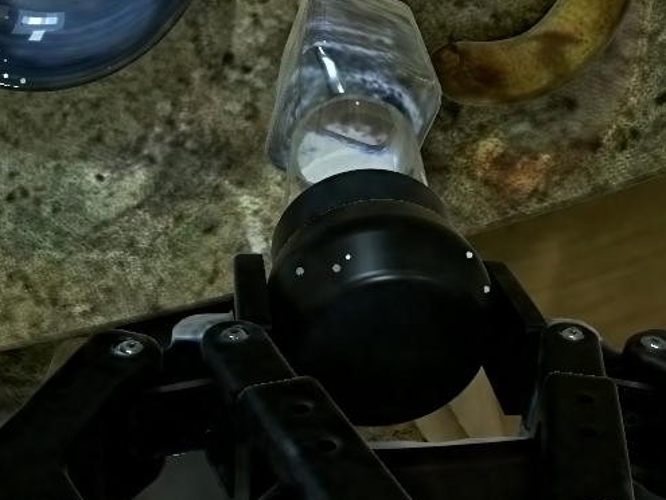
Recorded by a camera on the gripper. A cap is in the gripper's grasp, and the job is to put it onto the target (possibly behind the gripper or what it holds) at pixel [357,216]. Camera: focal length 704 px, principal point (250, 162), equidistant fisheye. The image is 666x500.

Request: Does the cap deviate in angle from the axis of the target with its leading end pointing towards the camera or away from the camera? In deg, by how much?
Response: 1° away

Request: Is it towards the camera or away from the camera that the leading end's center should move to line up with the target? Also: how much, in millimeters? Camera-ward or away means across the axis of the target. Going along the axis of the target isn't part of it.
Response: 7 mm away

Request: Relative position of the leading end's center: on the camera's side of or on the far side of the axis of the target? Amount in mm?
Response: 7 mm to the camera's side
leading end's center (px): (363, 250)
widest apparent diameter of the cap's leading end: 184 px
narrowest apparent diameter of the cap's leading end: 151 px
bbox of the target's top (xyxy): [286, 153, 428, 273]
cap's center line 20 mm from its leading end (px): (373, 297)
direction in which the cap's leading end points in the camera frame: [0.01, -0.45, 0.89]
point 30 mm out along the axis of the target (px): (360, 278)
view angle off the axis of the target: 33°
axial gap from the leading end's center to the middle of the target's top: 27 mm
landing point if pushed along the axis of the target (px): (360, 196)
